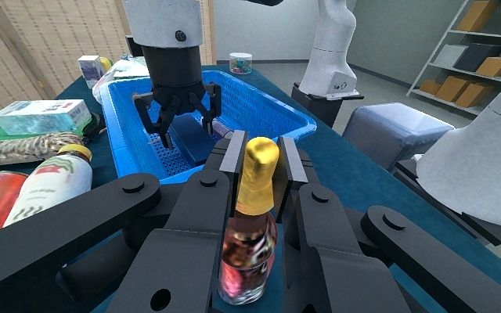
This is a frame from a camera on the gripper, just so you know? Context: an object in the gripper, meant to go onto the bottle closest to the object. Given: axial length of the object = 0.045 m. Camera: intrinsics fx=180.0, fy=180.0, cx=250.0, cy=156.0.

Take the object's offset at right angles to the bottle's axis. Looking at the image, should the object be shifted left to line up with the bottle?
Yes

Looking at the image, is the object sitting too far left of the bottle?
No

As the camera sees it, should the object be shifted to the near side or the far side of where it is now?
the near side

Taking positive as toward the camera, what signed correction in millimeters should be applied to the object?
+4.8 mm

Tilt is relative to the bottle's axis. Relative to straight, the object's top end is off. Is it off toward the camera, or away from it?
toward

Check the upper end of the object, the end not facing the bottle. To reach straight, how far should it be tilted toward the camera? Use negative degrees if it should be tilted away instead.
-16°

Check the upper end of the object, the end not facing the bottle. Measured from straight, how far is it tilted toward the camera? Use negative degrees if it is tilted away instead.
16°

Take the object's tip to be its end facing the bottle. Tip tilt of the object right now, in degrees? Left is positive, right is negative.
+3°

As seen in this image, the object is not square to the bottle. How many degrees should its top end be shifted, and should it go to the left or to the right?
3 degrees, to the left

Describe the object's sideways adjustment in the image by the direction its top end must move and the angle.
Left, 3°
